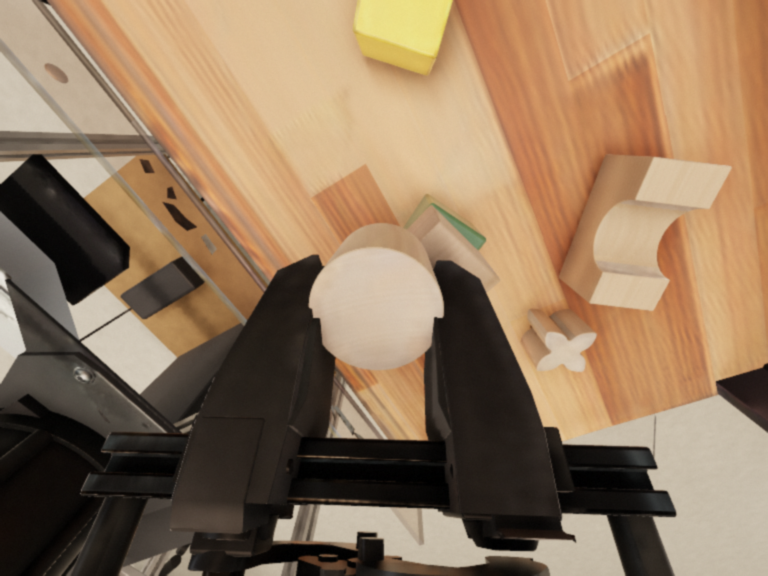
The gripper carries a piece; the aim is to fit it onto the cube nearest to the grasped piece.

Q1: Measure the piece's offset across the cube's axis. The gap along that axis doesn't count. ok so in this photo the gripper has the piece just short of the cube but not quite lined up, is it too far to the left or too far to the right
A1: too far to the left
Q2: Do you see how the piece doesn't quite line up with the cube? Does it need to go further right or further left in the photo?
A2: It needs to go further right.
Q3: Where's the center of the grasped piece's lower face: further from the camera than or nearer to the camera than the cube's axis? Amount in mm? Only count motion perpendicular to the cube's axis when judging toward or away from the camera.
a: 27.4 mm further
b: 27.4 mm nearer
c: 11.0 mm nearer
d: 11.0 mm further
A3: c
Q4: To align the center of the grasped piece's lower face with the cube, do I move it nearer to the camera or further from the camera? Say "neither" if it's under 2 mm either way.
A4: further
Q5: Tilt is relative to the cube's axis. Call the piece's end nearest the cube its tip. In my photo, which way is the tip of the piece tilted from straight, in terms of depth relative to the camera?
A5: Away from the camera
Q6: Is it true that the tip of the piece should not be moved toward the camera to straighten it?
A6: No
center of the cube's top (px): (439, 281)
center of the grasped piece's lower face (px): (382, 270)
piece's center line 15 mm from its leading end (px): (379, 288)
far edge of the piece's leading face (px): (388, 313)
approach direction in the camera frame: [0.04, -0.42, 0.91]
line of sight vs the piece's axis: 17°
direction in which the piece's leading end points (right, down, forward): [0.04, -0.35, 0.94]
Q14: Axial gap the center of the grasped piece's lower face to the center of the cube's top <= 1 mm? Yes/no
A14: no
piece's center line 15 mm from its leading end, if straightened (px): (379, 292)
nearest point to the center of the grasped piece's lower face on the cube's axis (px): (444, 297)
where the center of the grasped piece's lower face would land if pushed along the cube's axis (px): (383, 257)
